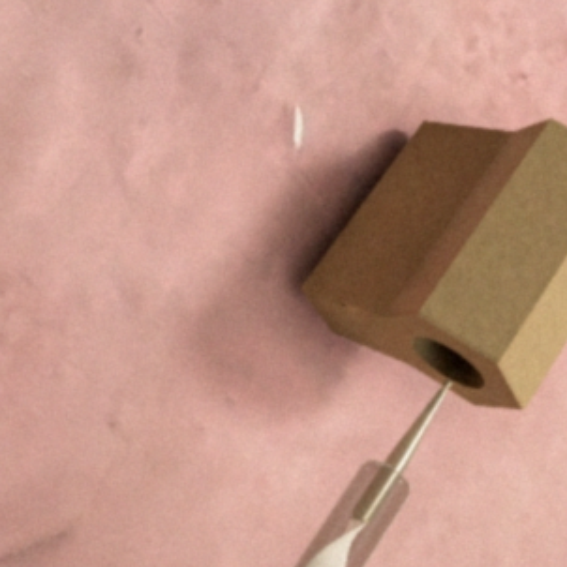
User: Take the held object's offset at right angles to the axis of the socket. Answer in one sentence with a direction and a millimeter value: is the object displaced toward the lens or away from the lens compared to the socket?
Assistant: It is displaced 8.8 mm toward the lens.
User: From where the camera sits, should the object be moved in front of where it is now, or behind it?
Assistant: behind
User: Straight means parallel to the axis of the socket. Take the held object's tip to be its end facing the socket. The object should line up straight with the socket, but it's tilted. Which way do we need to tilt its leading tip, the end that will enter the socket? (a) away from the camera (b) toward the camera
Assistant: b
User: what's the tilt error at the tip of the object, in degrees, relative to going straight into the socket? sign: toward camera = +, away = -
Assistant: -4°
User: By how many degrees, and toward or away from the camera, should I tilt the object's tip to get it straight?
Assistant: 4 degrees, toward the camera.
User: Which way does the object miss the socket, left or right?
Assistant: right
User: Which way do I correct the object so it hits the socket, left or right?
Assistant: left
